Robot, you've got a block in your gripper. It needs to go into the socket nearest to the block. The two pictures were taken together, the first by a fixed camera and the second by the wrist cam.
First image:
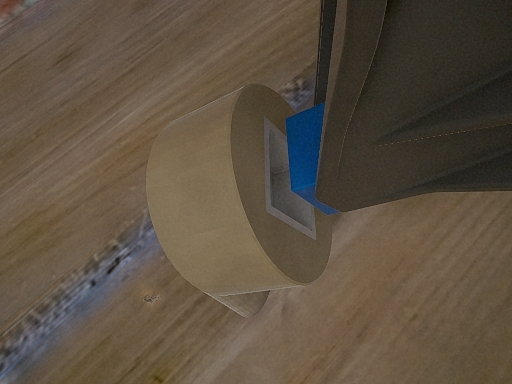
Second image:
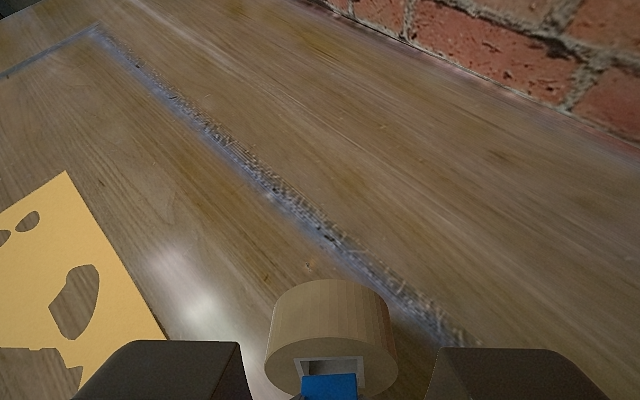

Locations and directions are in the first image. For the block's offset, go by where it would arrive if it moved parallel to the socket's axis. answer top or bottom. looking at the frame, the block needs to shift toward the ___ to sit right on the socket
bottom
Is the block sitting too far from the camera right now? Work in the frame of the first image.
No
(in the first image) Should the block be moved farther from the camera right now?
Yes
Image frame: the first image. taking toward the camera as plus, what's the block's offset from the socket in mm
+3 mm
